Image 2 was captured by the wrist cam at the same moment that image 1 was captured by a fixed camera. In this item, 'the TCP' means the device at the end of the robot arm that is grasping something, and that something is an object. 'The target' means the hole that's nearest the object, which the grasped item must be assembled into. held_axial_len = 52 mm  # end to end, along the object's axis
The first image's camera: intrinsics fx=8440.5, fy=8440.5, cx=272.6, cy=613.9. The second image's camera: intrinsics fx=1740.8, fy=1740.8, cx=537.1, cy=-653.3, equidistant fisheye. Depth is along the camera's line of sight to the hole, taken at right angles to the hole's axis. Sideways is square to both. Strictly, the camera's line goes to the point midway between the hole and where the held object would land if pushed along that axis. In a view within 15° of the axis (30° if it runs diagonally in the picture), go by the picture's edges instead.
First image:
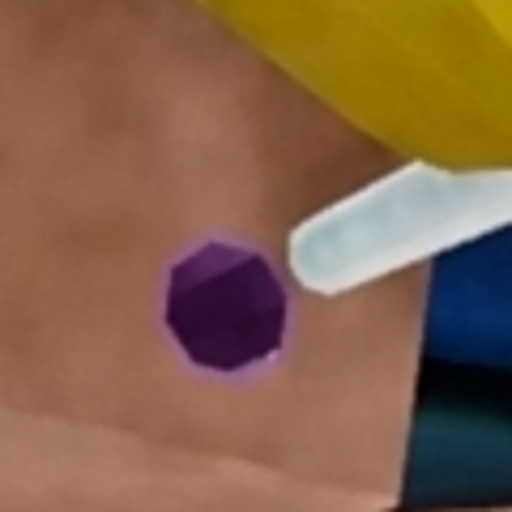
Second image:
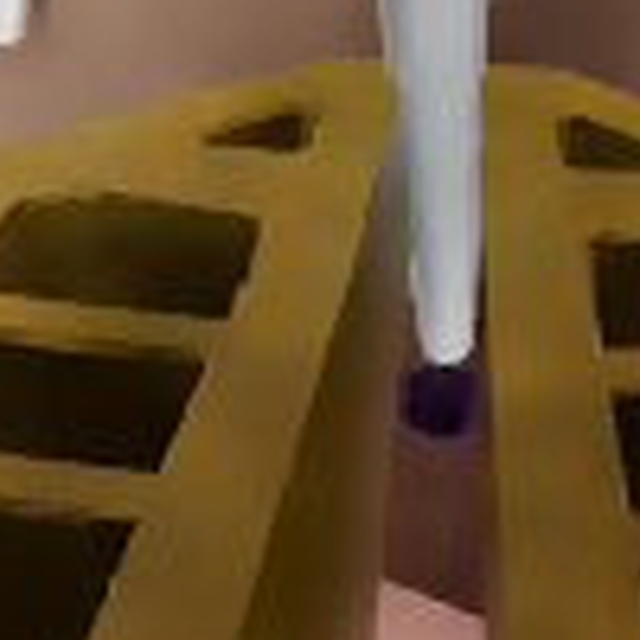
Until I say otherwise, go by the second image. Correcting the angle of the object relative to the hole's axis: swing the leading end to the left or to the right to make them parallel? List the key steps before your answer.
Leading end at (447, 347)
30 mm back along its center line: (437, 107)
If it were straight, that would be at (491, 101)
The difference has a component of 52.0 px to the left
At about 18.79 px/mm, that's 52.0 / 18.79 = 2.8 mm
Its back end leans asin(2.8 / 30) = 5° that way, so its leading end points to the right
Answer: left
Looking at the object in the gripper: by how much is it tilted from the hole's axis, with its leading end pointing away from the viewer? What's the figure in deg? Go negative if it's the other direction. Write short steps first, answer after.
If it were straight, the object would be seen about 27° from end-on
It's seen about 26° from end-on
Its back end leans 27 - 26 = 1° toward the viewer, so its leading end points away from the viewer
Answer: 1
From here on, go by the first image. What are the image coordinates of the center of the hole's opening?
(226, 308)
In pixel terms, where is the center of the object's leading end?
(313, 260)
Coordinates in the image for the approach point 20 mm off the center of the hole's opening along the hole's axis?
(403, 221)
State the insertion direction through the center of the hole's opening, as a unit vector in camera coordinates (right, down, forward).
[-0.40, 0.16, 0.90]
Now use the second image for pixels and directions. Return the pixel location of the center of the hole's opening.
(442, 399)
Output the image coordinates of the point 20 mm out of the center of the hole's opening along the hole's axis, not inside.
(467, 268)
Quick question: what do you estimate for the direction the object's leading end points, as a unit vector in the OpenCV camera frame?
[-0.02, 0.85, 0.52]
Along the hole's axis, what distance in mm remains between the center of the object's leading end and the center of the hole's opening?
9.3 mm
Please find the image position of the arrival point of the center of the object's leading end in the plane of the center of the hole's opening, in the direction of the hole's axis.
(436, 403)
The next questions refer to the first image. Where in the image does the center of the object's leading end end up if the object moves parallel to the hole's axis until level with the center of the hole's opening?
(232, 300)
